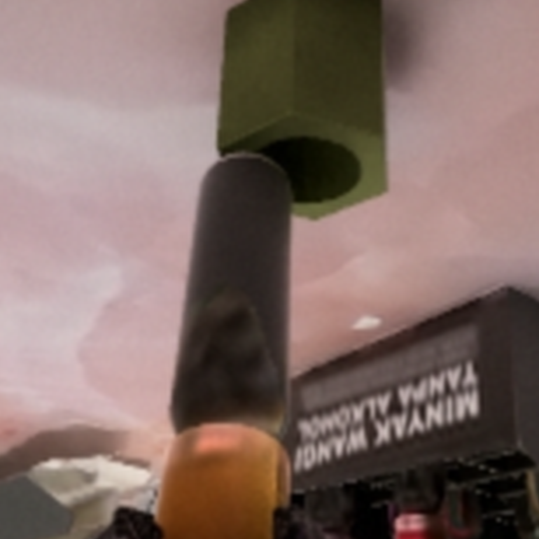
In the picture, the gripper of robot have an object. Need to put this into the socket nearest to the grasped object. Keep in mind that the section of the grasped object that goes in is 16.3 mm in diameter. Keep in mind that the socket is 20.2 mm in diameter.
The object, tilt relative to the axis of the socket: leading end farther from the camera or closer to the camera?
farther
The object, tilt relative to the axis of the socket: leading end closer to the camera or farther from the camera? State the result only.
farther
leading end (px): [245, 190]
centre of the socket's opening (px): [304, 172]
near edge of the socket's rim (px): [307, 136]
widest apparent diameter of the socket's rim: 115 px
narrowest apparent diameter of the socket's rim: 67 px
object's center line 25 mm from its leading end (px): [237, 286]
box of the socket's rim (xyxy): [246, 136, 362, 203]
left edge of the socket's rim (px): [246, 169]
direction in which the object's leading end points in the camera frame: [0.03, -0.73, 0.68]
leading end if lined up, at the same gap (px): [303, 195]
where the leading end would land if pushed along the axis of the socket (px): [246, 167]
